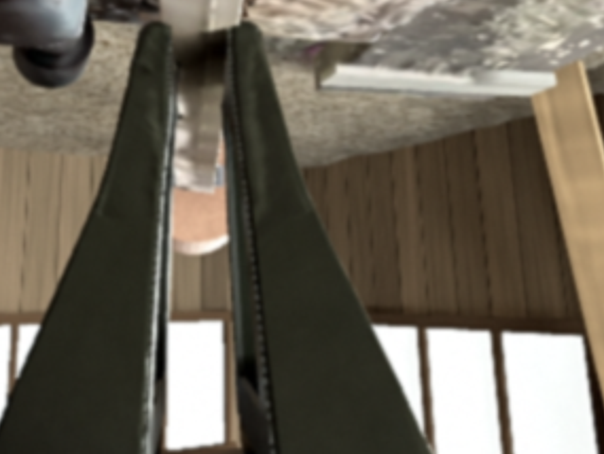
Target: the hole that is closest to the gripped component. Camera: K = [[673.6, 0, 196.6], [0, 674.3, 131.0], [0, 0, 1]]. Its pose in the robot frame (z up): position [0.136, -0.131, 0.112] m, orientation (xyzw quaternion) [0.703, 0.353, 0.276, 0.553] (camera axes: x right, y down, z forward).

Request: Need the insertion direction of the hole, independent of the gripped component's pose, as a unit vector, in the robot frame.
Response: [0.79, -0.62, 0.00]

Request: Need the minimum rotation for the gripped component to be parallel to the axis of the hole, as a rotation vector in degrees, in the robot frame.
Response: [6, 8, -1]

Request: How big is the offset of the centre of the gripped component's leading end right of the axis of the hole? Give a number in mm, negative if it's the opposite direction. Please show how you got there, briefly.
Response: Leading end at [195, 185], hole at [196, 175]
Gap along the axis ≈ 0.5 mm
Pushed straight in, it lands at [195, 185]
Its miss has a component of 1.3 px left
Scale that way ≈ 3.49 px/mm
Offset = 1.3 / 3.49 = 0.4 mm
So: -0.4

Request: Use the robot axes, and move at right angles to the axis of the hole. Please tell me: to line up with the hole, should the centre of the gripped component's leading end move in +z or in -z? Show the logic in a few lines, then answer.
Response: Move right ≈ 0.4 mm, along [0.62, 0.79, 0.00]
Move down in the image ≈ -2.8 mm, along [0.00, 0.00, 1.00]
z: 0.4 × 0.0 + -2.8 × 1.0 = -2.8 mm
So: -z

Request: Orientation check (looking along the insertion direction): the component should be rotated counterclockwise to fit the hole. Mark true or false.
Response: True

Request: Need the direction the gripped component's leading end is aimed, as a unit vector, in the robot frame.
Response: [0.78, -0.60, 0.17]

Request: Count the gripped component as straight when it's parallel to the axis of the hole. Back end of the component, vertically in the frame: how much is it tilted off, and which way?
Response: 10°, up

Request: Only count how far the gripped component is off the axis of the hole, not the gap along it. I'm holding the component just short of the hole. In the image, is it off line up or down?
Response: down

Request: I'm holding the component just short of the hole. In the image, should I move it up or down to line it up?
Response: up

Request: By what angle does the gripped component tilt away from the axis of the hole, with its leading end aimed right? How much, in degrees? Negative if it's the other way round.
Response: 1
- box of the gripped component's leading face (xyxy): [175, 176, 214, 193]
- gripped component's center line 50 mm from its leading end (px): [197, 110]
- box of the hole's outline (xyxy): [174, 166, 219, 184]
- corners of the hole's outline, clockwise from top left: [174, 166], [218, 166], [219, 184], [174, 184]
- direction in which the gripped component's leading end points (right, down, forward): [-0.01, 0.40, 0.92]
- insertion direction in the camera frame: [-0.02, 0.24, 0.97]
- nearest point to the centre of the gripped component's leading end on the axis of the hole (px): [196, 175]
